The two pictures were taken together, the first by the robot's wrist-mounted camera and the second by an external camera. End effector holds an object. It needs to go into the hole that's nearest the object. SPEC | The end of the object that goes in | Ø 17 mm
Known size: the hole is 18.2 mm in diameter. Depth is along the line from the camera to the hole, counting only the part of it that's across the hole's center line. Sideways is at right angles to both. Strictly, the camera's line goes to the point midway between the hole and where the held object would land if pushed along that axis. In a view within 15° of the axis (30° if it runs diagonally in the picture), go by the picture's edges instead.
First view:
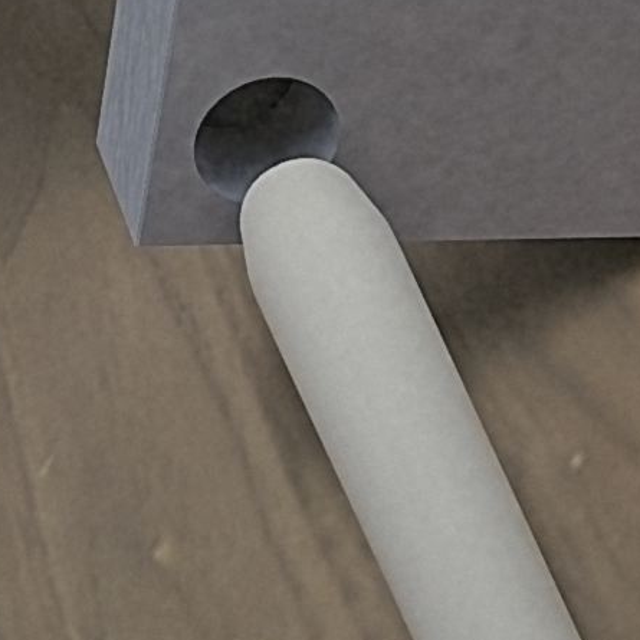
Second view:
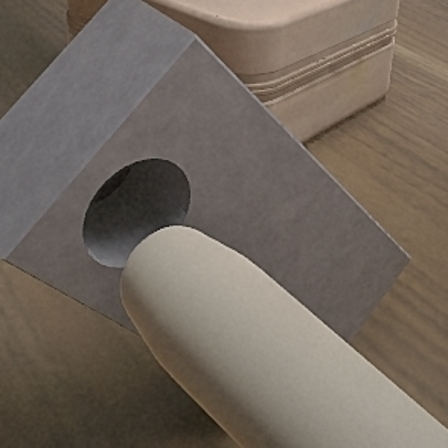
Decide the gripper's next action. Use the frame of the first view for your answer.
Swing the object's back end 6° to the far side, pivoting on its leading end. Move the object 0.4 cm to the near side. Then guide it straight in.
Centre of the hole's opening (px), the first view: [268, 141]
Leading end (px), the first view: [295, 201]
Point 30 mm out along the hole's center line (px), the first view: [341, 285]
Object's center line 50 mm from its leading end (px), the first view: [409, 453]
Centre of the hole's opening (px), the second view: [138, 213]
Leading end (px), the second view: [157, 265]
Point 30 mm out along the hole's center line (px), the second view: [254, 334]
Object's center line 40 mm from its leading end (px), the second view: [344, 440]
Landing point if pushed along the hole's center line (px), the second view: [131, 236]
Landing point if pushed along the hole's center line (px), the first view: [277, 165]
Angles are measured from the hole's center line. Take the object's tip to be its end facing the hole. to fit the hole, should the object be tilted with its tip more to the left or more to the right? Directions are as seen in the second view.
right
